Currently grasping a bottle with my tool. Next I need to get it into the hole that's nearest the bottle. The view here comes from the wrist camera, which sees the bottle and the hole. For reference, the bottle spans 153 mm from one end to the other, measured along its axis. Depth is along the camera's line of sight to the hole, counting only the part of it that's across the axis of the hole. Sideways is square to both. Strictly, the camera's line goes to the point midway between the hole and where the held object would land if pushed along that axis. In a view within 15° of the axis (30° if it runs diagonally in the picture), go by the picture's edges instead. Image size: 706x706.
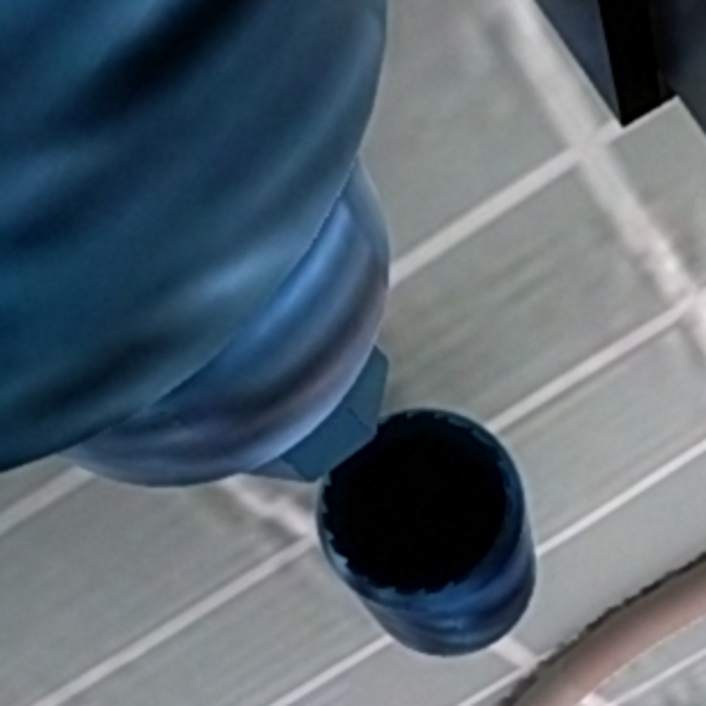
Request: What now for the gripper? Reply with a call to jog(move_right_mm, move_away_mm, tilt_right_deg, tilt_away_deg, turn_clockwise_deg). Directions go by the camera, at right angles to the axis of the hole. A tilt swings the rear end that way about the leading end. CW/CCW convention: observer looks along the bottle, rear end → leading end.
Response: jog(4.5, 1.1, 6, 4, 0)
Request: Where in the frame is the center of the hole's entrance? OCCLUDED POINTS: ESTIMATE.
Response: (415, 500)
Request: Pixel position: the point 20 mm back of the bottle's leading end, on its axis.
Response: (200, 292)
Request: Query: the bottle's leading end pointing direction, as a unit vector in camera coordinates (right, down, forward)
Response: [0.33, 0.44, 0.84]
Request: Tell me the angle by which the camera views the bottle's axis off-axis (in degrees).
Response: 25
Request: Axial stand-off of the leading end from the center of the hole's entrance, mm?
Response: 30.8 mm
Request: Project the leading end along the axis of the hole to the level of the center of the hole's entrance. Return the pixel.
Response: (375, 534)
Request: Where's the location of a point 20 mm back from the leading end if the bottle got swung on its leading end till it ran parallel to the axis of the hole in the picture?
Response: (222, 257)
